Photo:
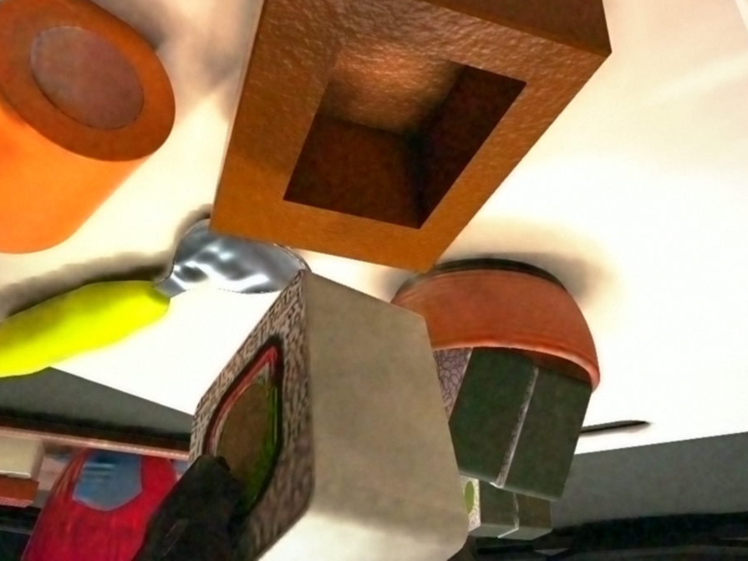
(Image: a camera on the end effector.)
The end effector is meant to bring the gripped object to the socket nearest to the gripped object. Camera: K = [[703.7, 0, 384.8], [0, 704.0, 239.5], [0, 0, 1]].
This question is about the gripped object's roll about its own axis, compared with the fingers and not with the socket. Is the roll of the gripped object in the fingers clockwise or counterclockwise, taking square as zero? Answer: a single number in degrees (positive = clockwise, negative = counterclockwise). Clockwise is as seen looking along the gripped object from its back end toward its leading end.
1
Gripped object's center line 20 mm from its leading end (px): (308, 469)
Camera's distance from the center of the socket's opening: 11.6 cm
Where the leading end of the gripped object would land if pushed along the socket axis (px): (319, 202)
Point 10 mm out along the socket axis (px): (388, 198)
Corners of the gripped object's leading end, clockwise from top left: (302, 261), (421, 309), (305, 435), (194, 405)
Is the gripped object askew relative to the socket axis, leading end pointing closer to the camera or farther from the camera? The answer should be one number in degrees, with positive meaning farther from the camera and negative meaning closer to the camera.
19
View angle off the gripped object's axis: 49°
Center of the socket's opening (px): (390, 148)
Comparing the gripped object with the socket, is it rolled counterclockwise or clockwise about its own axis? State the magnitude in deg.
16° clockwise
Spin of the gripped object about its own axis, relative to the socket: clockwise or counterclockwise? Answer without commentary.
Clockwise
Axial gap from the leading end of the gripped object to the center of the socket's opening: 30.4 mm
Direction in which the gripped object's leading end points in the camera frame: [-0.12, -0.64, 0.76]
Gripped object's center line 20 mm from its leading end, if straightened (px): (291, 488)
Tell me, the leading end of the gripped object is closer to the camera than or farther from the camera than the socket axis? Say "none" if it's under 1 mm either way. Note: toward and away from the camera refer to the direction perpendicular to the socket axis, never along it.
Farther
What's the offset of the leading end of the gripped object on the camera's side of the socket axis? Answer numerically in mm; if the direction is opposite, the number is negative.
-17.3
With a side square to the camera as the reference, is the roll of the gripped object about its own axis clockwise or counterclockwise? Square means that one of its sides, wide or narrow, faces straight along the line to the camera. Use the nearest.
Clockwise
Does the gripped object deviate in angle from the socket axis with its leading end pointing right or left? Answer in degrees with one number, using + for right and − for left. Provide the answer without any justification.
-7
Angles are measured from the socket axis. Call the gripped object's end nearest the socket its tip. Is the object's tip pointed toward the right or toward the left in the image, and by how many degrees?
Toward the left, 7°
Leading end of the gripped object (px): (304, 358)
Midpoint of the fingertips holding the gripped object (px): (297, 474)
